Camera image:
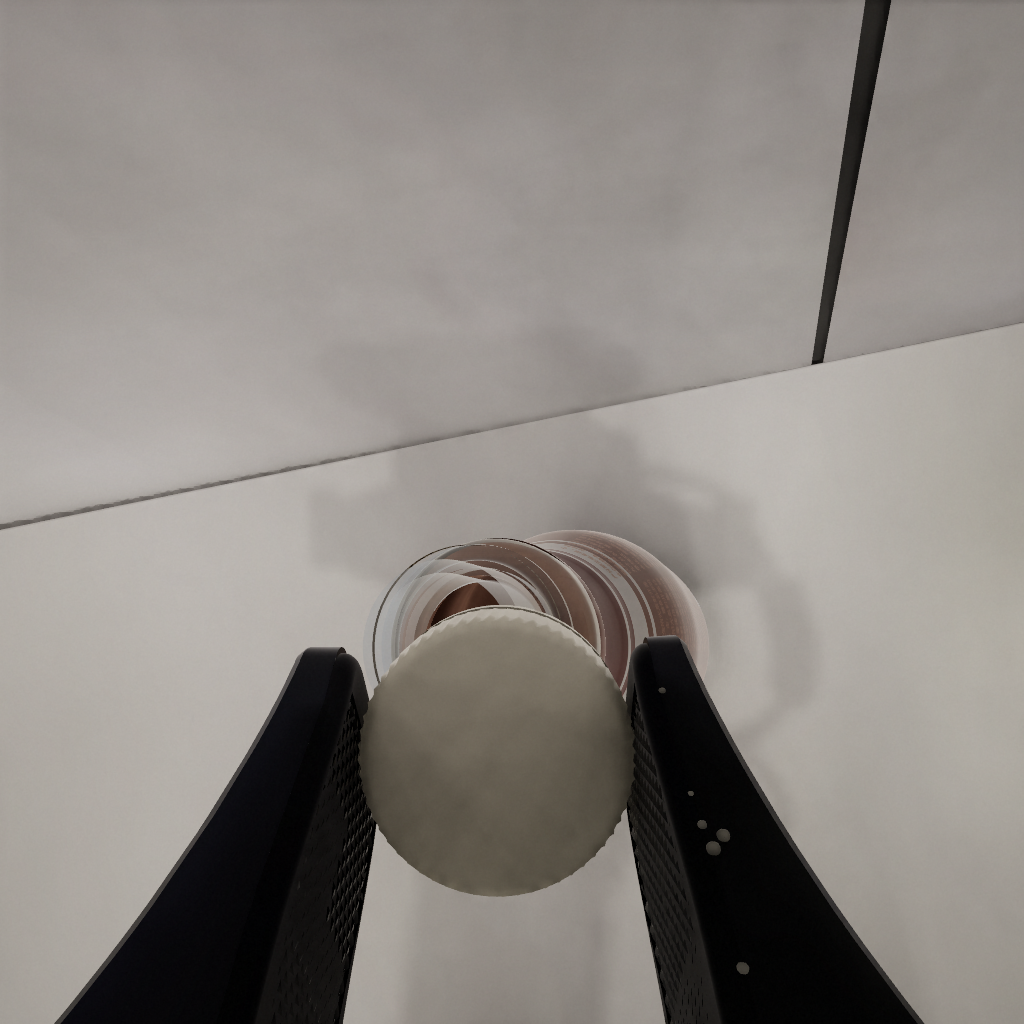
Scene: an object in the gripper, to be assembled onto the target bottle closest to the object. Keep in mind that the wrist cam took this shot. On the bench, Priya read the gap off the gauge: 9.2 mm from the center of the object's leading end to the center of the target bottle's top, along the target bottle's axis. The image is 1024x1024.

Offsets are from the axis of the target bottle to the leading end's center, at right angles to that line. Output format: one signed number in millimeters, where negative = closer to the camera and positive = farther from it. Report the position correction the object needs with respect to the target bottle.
10.5

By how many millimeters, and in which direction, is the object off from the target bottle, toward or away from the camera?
10.5 mm toward the camera

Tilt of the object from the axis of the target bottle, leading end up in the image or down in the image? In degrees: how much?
9° up

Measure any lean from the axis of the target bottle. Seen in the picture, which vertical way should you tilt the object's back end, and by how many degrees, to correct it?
Up, 9°

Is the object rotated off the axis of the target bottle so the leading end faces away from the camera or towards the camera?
away

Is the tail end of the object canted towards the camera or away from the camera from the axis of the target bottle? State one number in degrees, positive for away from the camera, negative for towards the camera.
-14

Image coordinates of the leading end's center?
(501, 727)

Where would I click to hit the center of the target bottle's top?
(441, 645)

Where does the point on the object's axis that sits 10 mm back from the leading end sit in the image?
(498, 746)

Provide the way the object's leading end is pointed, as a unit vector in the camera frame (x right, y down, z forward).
[0.02, 0.04, 1.00]

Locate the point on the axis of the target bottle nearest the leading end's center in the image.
(416, 645)

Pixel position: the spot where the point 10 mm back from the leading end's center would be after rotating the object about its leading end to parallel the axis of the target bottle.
(475, 736)
